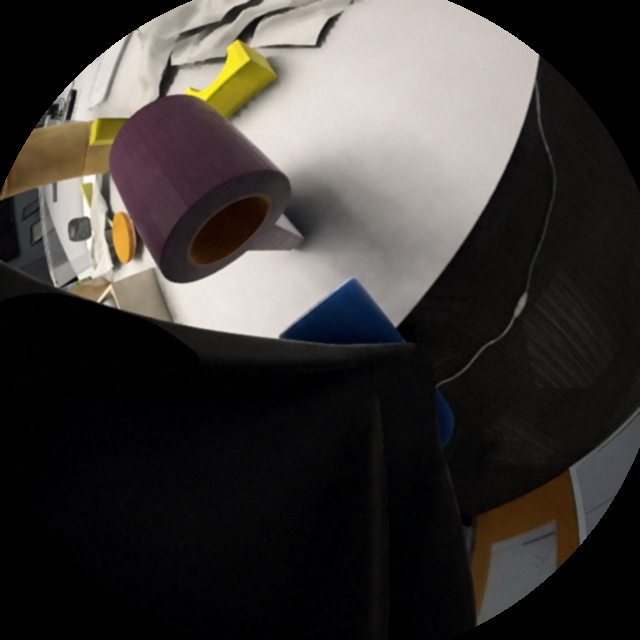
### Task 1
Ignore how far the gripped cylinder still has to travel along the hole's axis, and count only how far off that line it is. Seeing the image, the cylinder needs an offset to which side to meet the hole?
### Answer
The left
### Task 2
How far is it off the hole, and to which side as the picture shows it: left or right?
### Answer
6 mm to the right
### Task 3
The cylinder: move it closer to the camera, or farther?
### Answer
Farther
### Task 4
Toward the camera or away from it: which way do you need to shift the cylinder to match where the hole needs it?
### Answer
Away
